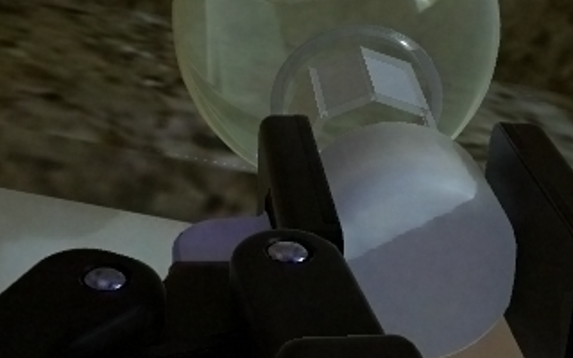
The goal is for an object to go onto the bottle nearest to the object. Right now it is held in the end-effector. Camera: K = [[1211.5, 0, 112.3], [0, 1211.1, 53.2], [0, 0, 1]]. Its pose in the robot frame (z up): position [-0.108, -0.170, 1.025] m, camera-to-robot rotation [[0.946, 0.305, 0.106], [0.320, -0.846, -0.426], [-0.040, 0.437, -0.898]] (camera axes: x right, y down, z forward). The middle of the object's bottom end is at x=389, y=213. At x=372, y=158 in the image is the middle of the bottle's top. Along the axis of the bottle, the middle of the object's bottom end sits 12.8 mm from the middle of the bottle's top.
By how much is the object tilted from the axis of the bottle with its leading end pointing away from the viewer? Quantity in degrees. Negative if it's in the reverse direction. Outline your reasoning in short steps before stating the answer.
If it were straight, the object would be seen about 35° from end-on
It's seen about 26° from end-on
Its rear end leans 35 - 26 = 9° toward the viewer, so its leading end points away from the viewer
=> 9
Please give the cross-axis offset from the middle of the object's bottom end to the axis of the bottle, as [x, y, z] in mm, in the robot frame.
[-1.1, 1.1, 0.0]
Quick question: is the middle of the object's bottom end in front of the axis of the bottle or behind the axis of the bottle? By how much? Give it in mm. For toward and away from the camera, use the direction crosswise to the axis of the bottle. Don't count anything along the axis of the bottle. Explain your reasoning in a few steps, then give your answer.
Leading end at x=389, y=213, bottle at x=372, y=158
Gap along the axis ≈ 12.8 mm
Pushed straight on, it lands at x=376, y=166
Its miss has a component of 8.9 px away from the viewer
Scale that way ≈ 5.62 px/mm
Offset = 8.9 / 5.62 = 1.6 mm
=> behind, 1.6 mm
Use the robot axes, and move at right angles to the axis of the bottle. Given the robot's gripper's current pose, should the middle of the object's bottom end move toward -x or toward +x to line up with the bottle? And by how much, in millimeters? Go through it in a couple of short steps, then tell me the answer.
Move to the right ≈ -0.2 mm, along [0.79, 0.61, 0.00]
Move away from the viewer ≈ -1.6 mm, along [0.61, -0.79, 0.00]
x: -0.2 × 0.79 + -1.6 × 0.61 = -1.1 mm
=> -x, 1.1 mm
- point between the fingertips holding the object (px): x=392, y=180
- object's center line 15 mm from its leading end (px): x=408, y=260
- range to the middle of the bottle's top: 18.8 cm
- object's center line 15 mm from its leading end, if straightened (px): x=408, y=276
